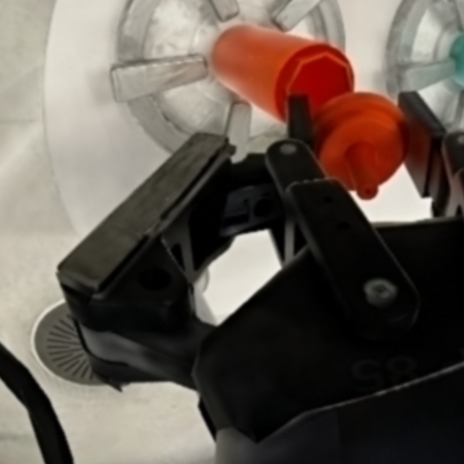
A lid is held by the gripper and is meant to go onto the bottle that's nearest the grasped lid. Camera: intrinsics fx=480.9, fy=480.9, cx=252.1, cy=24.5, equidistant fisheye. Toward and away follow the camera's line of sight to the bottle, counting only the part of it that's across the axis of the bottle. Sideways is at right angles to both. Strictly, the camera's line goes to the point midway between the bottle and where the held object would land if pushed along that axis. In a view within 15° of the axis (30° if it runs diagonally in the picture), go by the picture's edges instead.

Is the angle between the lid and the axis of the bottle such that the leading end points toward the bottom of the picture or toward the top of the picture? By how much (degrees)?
Up, 20°
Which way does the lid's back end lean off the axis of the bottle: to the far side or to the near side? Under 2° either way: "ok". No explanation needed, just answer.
Near side
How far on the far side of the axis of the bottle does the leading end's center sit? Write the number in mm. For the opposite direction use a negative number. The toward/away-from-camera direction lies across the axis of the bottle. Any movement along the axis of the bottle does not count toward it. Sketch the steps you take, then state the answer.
Leading end at (356, 138), bottle at (321, 91)
Gap along the axis ≈ 22.5 mm
Pushed straight on, it lands at (322, 121)
Its miss has a component of 14.1 px to the far side
Scale that way ≈ 2.22 px/mm
Offset = 14.1 / 2.22 = 6.4 mm
Answer: 6.4
